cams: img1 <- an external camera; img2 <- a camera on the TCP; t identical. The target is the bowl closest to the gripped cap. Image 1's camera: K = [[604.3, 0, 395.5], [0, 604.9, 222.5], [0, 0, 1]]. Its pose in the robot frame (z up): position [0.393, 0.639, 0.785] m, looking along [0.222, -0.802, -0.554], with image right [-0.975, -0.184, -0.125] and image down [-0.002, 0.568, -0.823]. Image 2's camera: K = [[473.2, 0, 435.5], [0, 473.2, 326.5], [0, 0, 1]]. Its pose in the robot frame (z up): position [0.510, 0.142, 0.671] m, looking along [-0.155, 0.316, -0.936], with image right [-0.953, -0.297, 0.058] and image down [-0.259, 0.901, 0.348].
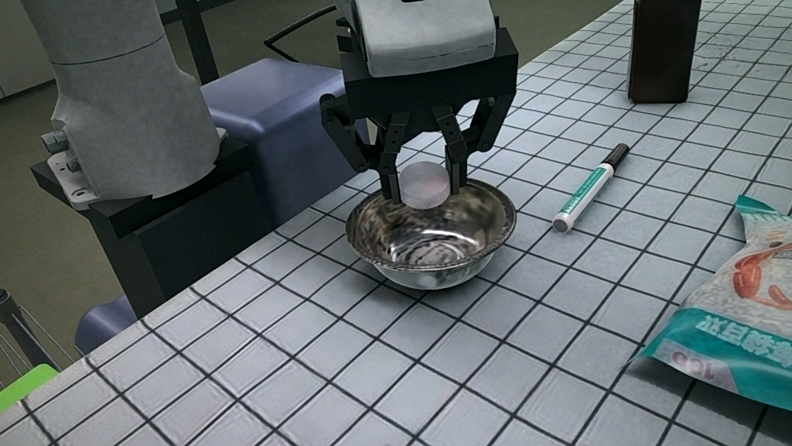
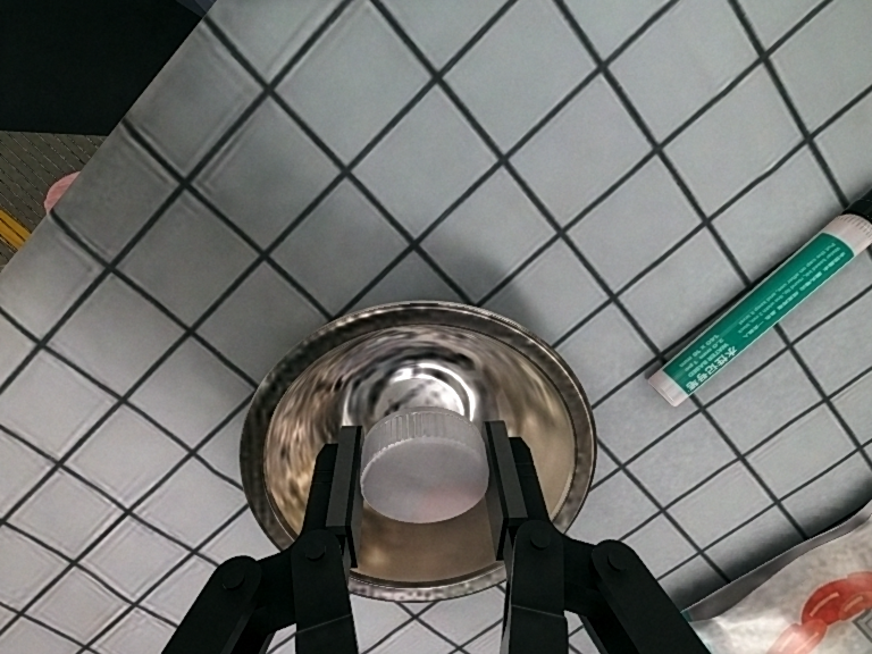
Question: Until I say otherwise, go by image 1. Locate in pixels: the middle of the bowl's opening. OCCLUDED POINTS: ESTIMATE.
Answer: [429, 216]

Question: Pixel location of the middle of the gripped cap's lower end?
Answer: [424, 191]

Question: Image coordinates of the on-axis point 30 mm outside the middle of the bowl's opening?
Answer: [426, 183]

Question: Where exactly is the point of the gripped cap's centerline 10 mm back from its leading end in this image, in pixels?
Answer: [423, 182]

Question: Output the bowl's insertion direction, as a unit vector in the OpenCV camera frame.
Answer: [0.12, 0.82, 0.55]

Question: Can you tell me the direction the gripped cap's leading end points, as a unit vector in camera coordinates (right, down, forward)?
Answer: [0.09, 0.68, 0.73]

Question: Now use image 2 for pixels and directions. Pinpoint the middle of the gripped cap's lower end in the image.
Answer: [423, 449]

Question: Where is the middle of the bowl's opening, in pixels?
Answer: [424, 469]

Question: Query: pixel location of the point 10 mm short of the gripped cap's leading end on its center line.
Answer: [424, 473]

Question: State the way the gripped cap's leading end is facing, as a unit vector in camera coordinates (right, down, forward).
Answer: [-0.06, -0.56, 0.83]

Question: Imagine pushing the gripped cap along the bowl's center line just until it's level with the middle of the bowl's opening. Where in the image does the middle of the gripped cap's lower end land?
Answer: [422, 428]

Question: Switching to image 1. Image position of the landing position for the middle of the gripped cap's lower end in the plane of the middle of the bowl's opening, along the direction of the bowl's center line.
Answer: [425, 204]

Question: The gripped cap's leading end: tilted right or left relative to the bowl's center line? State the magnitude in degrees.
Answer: 1.6° left

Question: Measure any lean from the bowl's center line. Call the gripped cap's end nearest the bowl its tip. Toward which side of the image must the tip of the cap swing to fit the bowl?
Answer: Right

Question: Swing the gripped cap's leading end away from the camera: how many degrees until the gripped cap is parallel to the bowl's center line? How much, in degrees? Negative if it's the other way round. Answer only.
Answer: -13.4

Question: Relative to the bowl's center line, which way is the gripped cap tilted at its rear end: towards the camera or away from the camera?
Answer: Towards

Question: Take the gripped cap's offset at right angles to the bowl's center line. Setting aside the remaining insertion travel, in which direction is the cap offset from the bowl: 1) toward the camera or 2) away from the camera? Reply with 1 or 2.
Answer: 2
